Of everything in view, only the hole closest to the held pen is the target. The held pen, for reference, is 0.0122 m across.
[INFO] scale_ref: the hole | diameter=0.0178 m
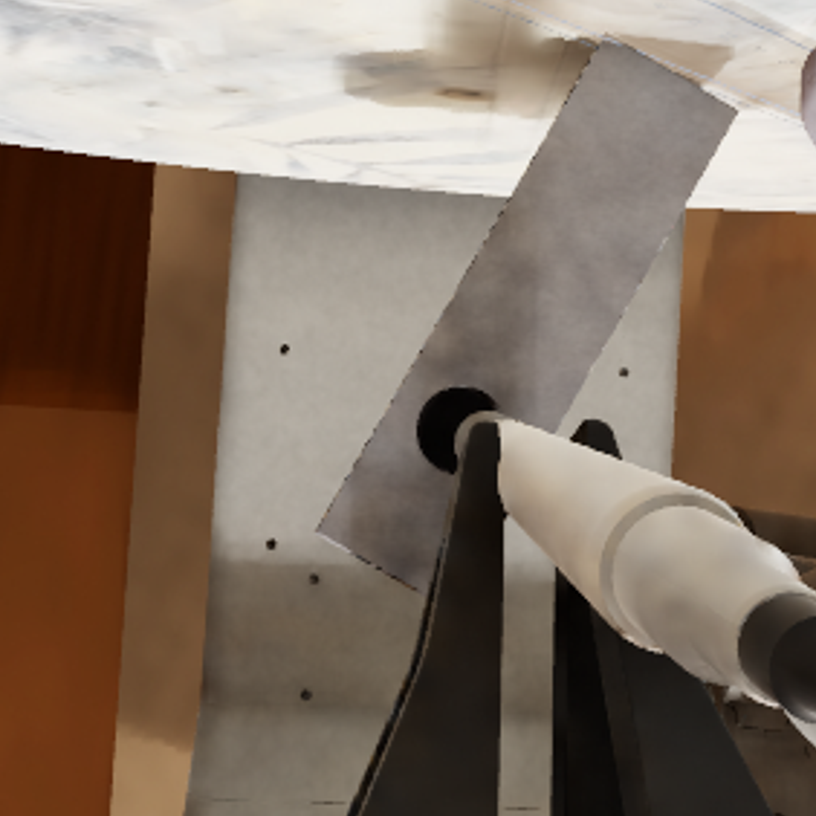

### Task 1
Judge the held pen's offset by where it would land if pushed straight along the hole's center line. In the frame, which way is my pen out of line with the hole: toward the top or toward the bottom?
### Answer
bottom

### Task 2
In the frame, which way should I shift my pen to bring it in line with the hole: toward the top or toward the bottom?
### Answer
top

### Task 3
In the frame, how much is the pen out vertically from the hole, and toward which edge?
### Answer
2.1 mm, toward the bottom edge

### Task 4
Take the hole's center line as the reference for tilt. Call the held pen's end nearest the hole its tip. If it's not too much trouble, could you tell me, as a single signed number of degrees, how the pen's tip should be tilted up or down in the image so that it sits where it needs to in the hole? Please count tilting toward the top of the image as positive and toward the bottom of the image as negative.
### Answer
-2°

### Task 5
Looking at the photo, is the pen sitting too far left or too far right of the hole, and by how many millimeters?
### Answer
Too far right, 3.9 mm

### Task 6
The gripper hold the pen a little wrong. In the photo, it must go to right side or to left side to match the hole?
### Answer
Left side
